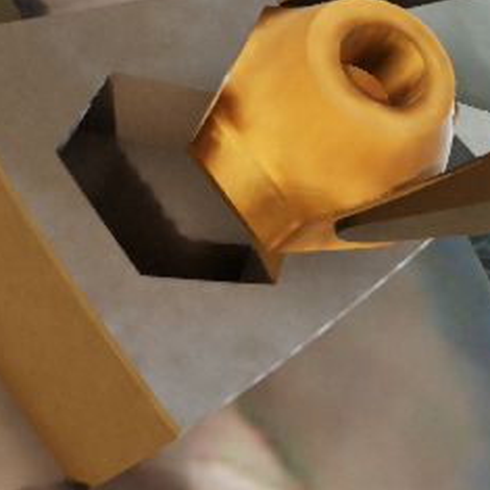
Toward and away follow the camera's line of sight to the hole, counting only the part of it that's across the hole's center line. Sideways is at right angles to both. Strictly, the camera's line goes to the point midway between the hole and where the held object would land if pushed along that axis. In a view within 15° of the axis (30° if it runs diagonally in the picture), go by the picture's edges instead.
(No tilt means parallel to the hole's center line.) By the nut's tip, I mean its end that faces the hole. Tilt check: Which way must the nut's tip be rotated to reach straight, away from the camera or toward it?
The tip must be rotated 18° toward the camera.

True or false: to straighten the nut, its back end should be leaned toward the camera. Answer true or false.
false

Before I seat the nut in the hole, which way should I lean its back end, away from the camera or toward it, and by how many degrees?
Away from the camera, by 18 degrees.

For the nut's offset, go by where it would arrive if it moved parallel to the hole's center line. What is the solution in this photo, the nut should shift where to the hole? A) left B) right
A

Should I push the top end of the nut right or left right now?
Right

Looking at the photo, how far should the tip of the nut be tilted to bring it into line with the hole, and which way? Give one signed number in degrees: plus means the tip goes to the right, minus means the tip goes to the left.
-2°

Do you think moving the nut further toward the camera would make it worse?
No
